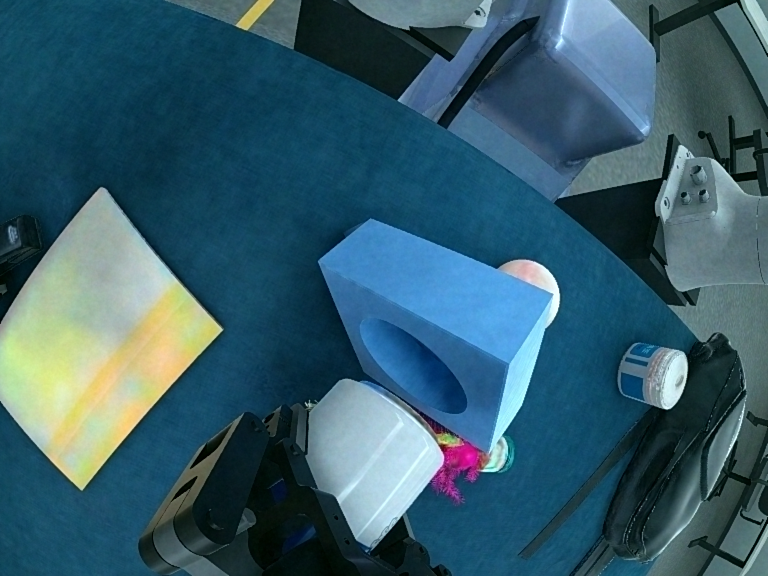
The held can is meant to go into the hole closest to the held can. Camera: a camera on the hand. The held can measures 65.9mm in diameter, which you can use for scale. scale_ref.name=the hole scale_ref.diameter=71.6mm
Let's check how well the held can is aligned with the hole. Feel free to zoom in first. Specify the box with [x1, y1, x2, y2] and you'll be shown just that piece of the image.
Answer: [270, 260, 580, 570]
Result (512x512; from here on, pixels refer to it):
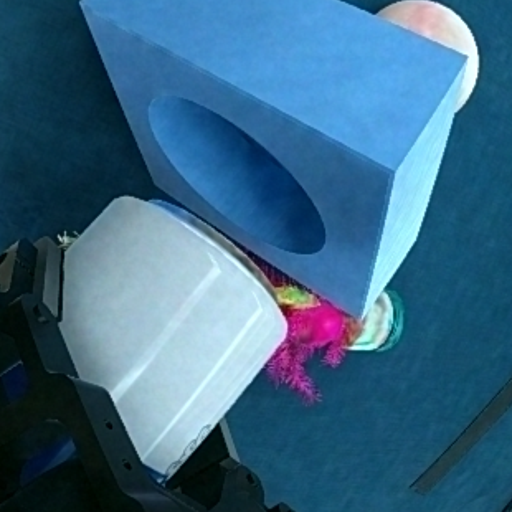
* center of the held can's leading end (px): x=212, y=253
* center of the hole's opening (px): x=232, y=180
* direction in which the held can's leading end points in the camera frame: [0.63, -0.64, 0.44]
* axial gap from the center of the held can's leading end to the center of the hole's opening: 22.5 mm
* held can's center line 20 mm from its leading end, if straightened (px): x=168, y=302

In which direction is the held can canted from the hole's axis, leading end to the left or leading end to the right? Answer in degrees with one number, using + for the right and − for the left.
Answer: -2
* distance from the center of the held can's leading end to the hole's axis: 10.4 mm
